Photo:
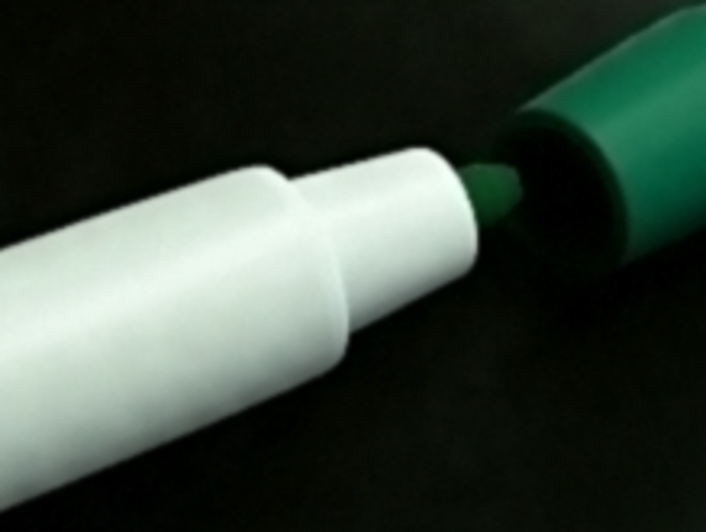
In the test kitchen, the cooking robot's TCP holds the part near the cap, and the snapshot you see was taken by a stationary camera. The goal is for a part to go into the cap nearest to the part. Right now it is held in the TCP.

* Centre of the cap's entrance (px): (554, 197)
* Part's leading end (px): (513, 183)
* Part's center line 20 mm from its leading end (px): (304, 263)
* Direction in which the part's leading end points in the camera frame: [0.86, -0.34, 0.39]
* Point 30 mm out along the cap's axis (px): (272, 357)
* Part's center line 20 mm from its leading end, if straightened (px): (327, 285)
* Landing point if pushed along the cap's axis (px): (535, 171)
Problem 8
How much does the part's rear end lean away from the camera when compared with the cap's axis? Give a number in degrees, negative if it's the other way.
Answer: 6.1
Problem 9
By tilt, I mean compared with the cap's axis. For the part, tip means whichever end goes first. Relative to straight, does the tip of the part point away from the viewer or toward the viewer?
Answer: toward
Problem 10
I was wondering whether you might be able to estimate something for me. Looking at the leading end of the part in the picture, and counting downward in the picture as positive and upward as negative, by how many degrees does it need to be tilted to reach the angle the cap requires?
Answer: -7.1°
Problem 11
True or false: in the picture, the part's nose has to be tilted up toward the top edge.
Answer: True
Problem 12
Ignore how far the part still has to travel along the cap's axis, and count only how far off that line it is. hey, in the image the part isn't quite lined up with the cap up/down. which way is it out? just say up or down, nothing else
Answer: up
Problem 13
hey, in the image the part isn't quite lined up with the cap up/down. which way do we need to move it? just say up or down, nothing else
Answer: down
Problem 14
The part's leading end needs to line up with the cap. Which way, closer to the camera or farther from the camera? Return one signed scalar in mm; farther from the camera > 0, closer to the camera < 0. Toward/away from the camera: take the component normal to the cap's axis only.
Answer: -1
